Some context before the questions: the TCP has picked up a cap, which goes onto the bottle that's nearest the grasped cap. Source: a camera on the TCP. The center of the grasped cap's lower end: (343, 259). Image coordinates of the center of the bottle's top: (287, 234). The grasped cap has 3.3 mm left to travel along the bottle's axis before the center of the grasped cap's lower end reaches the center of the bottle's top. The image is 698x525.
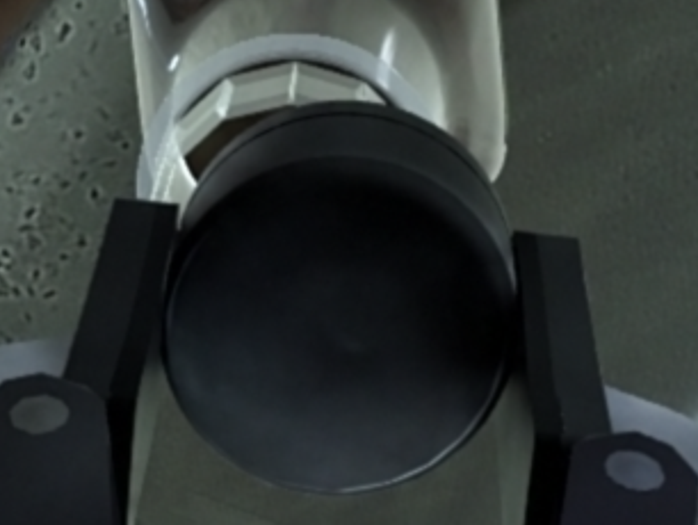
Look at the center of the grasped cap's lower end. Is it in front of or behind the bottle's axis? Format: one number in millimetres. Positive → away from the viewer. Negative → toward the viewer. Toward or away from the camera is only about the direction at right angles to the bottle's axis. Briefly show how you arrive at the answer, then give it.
Leading end at (343, 259), bottle at (287, 234)
Gap along the axis ≈ 3.3 mm
Pushed straight on, it lands at (344, 249)
Its miss has a component of 9.8 px away from the viewer
Scale that way ≈ 8.4 px/mm
Offset = 9.8 / 8.4 = 1.2 mm
Answer: +1.2
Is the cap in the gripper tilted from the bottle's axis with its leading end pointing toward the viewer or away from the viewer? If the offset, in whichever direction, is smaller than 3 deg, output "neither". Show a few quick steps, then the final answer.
If it were straight, the cap would be seen about 20° from end-on
It's seen about 25° from end-on
Its back end leans 25 - 20 = 5° away from the viewer, so its leading end points toward the viewer
Answer: Toward
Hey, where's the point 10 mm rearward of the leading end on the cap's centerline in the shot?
(341, 301)
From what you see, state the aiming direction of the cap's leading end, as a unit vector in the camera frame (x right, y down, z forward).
[0.00, -0.19, 0.98]
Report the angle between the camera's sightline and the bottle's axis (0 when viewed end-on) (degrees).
20 deg
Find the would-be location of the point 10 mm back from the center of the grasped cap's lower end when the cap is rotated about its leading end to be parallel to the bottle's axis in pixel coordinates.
(342, 293)
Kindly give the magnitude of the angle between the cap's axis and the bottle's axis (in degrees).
5 deg
